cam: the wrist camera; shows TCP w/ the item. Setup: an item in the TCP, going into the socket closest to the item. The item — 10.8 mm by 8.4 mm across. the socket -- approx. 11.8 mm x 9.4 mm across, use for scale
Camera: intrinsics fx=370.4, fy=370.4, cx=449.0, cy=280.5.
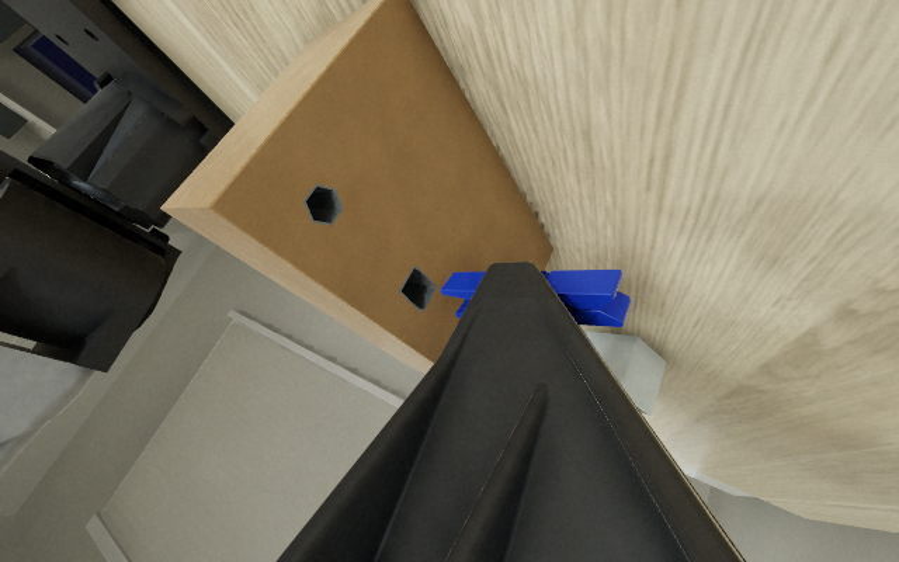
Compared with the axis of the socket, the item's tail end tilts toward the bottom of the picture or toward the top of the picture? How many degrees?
8° up
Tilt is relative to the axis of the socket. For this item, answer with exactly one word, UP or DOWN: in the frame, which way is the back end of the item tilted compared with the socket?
UP
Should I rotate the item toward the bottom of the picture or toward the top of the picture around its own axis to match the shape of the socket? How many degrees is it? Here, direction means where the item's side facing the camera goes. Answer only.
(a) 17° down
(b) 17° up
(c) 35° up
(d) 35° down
a
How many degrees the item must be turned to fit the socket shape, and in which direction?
17° counterclockwise
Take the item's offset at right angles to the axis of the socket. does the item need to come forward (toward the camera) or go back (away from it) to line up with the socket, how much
back, 3 mm
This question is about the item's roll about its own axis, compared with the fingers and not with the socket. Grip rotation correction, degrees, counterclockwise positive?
+17°
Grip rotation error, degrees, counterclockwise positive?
-17°
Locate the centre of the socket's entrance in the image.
(418,289)
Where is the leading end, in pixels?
(454,295)
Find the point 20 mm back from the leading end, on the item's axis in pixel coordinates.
(516,296)
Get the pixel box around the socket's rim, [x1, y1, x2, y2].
[400, 266, 435, 311]
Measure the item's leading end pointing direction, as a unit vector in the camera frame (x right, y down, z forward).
[-0.75, 0.01, 0.67]
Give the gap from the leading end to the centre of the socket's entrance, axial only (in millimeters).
18
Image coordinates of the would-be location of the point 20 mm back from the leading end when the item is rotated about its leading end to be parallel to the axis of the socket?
(514,307)
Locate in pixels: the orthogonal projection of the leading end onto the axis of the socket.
(460,298)
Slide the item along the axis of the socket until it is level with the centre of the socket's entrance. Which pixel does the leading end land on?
(413,286)
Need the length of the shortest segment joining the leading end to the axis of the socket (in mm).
3
